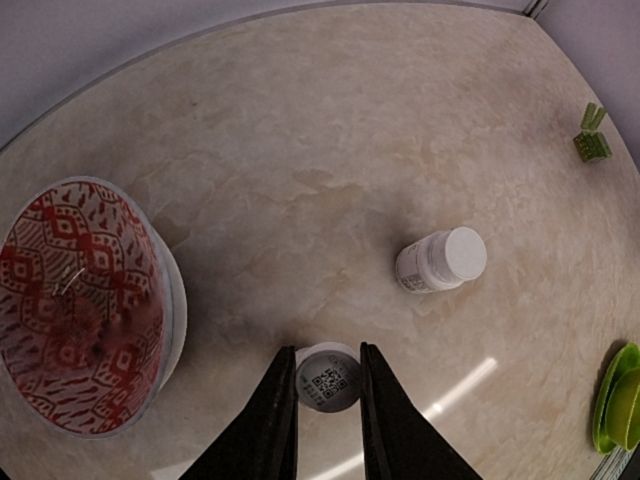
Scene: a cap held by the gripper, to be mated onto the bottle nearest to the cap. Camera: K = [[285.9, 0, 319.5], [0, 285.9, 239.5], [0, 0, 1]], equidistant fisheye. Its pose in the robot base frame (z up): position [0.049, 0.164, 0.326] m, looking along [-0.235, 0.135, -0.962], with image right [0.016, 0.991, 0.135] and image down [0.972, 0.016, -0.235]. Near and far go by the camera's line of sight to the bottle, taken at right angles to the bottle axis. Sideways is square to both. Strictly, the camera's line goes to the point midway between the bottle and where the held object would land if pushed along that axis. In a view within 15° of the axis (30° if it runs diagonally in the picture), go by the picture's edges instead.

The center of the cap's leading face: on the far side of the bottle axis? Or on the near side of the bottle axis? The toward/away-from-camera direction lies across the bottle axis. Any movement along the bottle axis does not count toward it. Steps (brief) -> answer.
Leading end at (330, 373), bottle at (320, 390)
Gap along the axis ≈ 19.5 mm
Pushed straight on, it lands at (322, 364)
Its miss has a component of 21.3 px to the near side
Scale that way ≈ 2.04 px/mm
Offset = 21.3 / 2.04 = 10.4 mm
=> near side
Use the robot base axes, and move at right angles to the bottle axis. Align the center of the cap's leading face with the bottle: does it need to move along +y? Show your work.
Move right ≈ -7.4 mm, along [-0.49, 0.87, 0.00]
Move to the far side ≈ 10.4 mm, along [0.87, 0.49, 0.00]
y: -7.4 × 0.87 + 10.4 × 0.49 = -1.3 mm
=> no
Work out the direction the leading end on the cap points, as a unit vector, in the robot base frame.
[-0.09, 0.18, -0.98]
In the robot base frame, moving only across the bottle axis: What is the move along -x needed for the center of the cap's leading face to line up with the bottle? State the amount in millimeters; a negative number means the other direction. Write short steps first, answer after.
Move right ≈ -7.4 mm, along [-0.49, 0.87, 0.00]
Move to the far side ≈ 10.4 mm, along [0.87, 0.49, 0.00]
x: -7.4 × -0.49 + 10.4 × 0.87 = 12.7 mm
=> -12.7
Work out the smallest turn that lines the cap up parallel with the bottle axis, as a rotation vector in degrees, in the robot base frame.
[-11, -5, 0]
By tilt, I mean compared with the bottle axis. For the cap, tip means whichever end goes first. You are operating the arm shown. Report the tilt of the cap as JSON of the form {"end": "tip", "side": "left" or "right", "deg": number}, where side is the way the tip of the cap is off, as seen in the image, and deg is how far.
{"end": "tip", "side": "right", "deg": 12}
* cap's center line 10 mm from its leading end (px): (329, 381)
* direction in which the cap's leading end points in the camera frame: [0.05, 0.15, 0.99]
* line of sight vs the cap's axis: 18°
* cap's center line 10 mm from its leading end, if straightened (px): (334, 379)
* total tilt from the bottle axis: 12°
